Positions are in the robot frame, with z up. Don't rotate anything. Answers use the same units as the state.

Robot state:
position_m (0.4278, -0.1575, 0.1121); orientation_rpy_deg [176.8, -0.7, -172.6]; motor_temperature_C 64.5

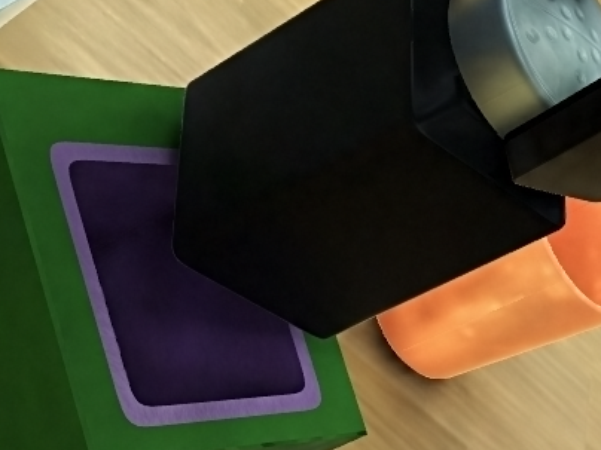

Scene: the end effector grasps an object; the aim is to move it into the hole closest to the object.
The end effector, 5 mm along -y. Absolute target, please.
(0.4278, -0.1625, 0.1121)
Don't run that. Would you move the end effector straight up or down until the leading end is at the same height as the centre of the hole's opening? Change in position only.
(0.0000, 0.0000, -0.0051)
